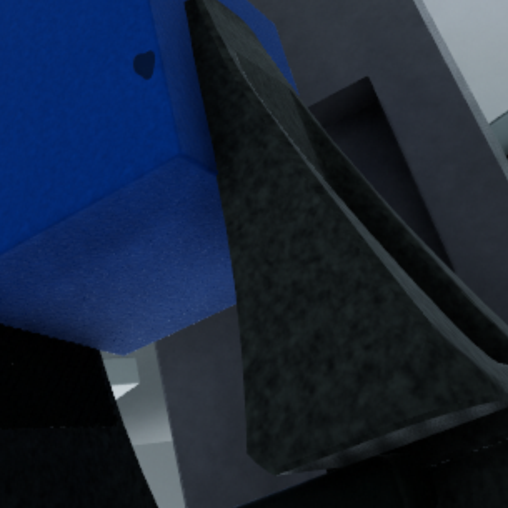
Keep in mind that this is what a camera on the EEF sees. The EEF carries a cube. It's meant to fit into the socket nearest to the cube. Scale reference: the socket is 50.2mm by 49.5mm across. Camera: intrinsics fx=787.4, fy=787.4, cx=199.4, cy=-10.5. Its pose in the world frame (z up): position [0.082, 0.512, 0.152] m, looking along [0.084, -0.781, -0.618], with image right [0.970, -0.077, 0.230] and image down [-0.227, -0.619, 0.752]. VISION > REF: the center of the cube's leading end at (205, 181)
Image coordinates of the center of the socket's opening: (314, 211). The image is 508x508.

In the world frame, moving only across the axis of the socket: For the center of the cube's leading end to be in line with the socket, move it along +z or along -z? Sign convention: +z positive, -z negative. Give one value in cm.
-0.28
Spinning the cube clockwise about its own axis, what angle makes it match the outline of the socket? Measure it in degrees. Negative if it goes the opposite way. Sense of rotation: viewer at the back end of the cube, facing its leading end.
0
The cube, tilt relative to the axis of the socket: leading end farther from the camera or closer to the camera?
closer
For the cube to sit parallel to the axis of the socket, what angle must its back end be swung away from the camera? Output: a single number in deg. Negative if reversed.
-3
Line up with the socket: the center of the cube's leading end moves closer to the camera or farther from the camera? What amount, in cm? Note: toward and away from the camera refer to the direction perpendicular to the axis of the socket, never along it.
closer, 0.06 cm
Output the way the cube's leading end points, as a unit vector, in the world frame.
[0.50, -0.86, 0.06]
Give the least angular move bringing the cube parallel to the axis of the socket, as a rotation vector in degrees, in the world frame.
[3, 2, -1]
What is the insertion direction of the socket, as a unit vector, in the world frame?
[0.48, -0.88, 0.00]
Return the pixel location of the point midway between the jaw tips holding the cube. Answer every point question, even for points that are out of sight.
(110, 93)
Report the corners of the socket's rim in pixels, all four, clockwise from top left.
(203, 162), (368, 75), (456, 274), (255, 360)
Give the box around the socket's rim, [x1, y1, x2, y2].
[203, 75, 456, 360]
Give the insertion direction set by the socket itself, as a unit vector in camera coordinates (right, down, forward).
[0.53, 0.43, 0.73]
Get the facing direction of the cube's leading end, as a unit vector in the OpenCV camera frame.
[0.56, 0.47, 0.68]
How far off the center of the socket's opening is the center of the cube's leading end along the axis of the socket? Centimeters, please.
4.36 cm
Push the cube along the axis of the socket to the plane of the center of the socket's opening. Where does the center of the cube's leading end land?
(303, 229)
